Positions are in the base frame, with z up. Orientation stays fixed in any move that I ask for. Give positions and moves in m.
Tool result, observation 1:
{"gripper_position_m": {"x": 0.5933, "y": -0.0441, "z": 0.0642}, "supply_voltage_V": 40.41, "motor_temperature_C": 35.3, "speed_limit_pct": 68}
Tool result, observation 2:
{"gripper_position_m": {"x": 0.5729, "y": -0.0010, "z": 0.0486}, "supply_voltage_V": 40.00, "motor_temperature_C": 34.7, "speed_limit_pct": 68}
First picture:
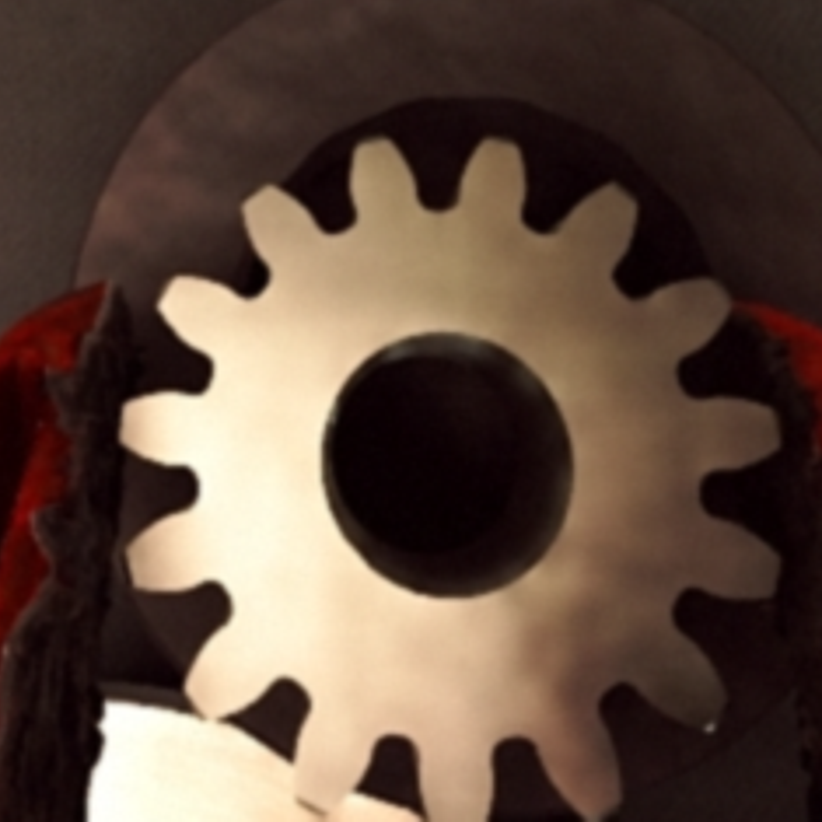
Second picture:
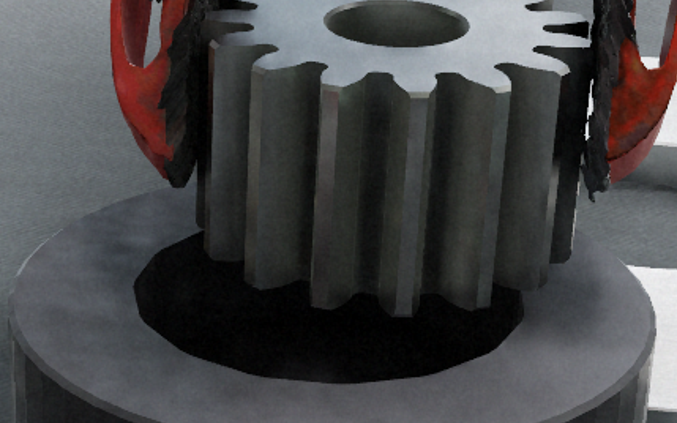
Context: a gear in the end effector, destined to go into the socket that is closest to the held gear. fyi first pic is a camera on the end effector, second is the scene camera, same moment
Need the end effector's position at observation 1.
{"x": 0.5933, "y": -0.0441, "z": 0.0642}
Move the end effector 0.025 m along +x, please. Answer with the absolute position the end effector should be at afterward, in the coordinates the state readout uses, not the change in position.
{"x": 0.5979, "y": -0.0010, "z": 0.0486}
